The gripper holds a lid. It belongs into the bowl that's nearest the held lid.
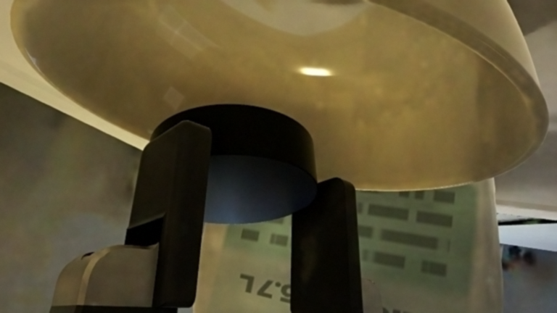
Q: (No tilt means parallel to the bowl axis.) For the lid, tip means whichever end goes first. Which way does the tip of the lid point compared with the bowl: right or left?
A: Left
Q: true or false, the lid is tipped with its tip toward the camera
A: false
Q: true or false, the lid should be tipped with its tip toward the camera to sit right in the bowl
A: true
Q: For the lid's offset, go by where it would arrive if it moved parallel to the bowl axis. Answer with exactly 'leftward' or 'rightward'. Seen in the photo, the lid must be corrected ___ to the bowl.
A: rightward
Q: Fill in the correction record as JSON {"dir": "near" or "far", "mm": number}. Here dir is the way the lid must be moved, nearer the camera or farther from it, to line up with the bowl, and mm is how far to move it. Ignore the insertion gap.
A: {"dir": "near", "mm": 1.7}
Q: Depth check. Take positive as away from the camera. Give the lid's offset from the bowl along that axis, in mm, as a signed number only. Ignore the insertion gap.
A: +1.7
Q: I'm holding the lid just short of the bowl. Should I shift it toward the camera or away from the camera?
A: I should shift it toward the camera.
